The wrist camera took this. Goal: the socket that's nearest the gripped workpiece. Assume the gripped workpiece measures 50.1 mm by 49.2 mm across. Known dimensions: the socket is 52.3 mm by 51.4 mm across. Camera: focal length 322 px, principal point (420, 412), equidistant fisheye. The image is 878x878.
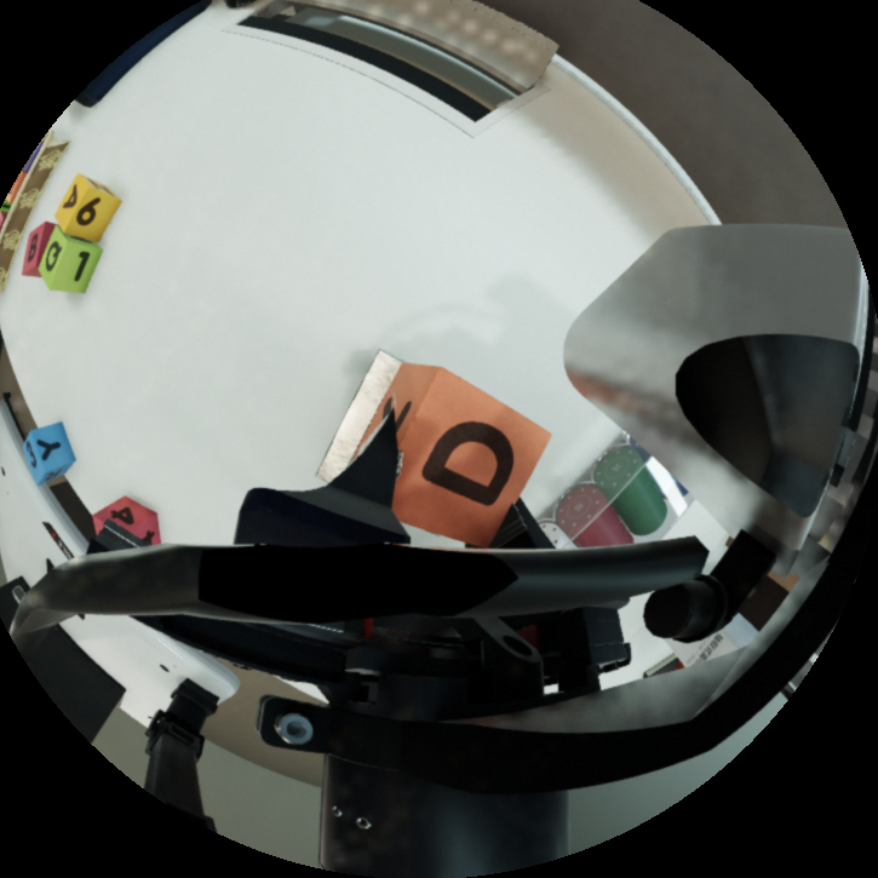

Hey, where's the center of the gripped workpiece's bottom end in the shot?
(423, 434)

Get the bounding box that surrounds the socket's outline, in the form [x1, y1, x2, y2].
[344, 390, 471, 510]

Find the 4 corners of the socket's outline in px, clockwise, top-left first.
(386, 390), (471, 436), (425, 510), (344, 470)

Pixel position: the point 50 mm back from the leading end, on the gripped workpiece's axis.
(467, 469)

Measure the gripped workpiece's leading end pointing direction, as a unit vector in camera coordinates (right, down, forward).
[-0.28, -0.17, 0.94]

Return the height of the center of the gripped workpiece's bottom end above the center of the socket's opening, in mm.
23 mm

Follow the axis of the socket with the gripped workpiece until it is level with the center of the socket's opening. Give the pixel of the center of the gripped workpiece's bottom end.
(421, 423)

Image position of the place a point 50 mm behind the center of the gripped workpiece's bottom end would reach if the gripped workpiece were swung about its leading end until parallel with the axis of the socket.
(429, 471)

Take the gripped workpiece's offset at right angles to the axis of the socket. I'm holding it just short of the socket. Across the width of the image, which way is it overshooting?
To the right.

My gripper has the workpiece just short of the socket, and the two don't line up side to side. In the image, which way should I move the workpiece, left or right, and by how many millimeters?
Left, 8 mm

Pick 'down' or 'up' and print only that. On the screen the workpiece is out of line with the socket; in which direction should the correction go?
down

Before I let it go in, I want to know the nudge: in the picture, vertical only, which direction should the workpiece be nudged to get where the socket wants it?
Down

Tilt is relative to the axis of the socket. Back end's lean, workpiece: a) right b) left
a

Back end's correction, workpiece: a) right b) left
b
